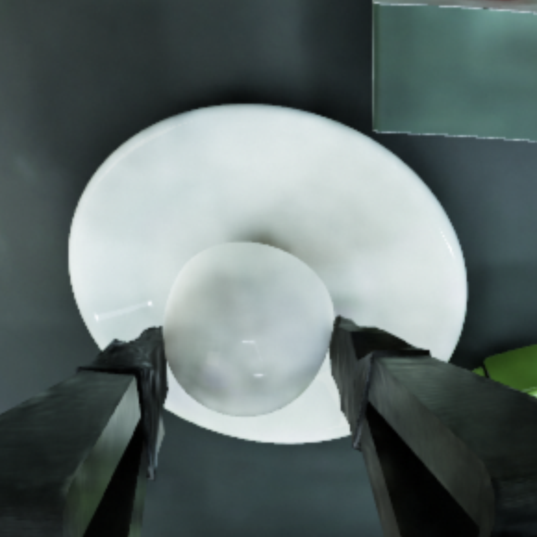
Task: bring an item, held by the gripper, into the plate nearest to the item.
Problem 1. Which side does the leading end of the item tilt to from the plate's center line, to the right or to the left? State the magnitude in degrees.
0 degrees

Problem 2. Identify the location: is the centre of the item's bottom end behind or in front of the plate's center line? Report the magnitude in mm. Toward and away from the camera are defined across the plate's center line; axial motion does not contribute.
3.5 mm in front

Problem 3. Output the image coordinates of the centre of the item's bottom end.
[252, 311]

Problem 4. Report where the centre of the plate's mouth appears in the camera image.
[256, 304]

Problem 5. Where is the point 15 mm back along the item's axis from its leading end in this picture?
[239, 352]

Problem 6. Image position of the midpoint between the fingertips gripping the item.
[249, 334]

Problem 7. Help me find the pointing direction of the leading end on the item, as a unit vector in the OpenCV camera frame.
[0.22, -0.56, 0.80]

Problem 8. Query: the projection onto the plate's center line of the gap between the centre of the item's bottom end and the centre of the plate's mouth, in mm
7.5

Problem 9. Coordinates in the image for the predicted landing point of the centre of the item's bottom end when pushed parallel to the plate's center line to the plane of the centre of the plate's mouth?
[257, 292]

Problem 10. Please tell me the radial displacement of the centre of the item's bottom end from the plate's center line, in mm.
3.5
